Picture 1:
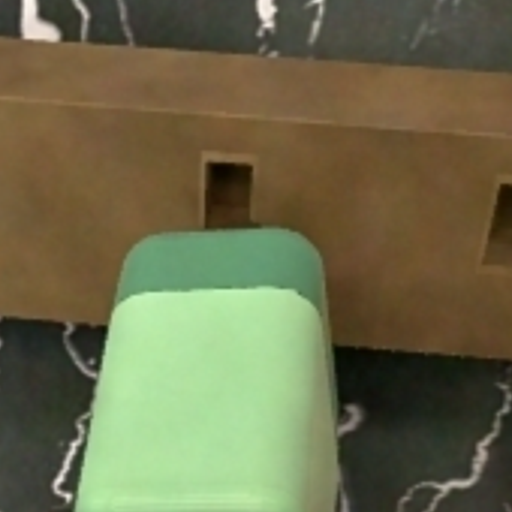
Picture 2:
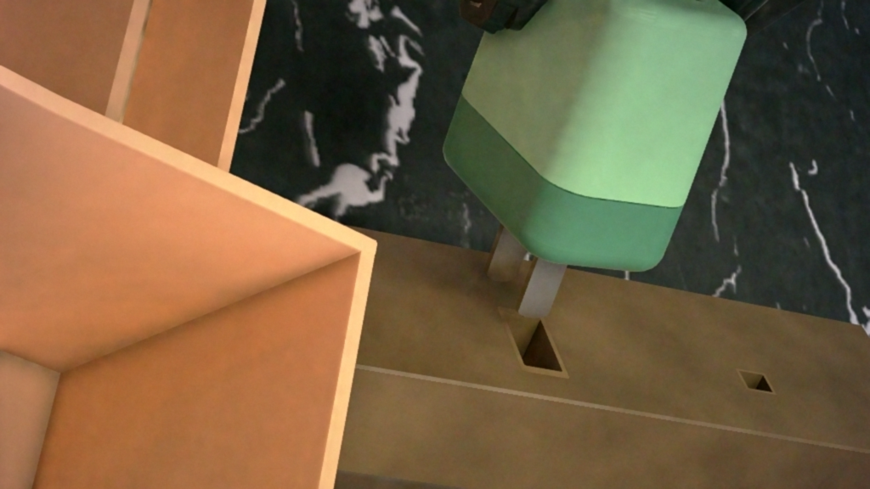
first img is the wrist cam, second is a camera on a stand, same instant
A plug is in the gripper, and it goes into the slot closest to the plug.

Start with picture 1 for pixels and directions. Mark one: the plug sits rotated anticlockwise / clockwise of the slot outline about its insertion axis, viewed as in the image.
anticlockwise
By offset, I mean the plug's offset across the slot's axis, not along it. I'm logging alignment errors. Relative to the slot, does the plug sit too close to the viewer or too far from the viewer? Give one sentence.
It sits too far from the viewer.
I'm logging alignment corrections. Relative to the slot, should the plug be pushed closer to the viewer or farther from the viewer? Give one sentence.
It should be pushed closer to the viewer.
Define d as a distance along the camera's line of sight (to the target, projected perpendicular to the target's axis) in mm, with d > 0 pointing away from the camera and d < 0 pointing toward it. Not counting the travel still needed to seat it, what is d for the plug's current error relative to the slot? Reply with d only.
6.1
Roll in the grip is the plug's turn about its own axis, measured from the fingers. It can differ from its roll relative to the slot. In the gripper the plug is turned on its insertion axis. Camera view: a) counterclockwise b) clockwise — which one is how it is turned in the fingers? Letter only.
a
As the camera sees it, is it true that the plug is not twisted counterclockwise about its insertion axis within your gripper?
No
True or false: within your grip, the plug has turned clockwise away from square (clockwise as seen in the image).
False
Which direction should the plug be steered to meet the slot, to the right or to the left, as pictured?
It should be steered to the left.
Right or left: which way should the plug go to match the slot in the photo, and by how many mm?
Left, 4.0 mm
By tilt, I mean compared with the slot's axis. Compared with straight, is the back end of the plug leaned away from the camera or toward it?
Away from the camera
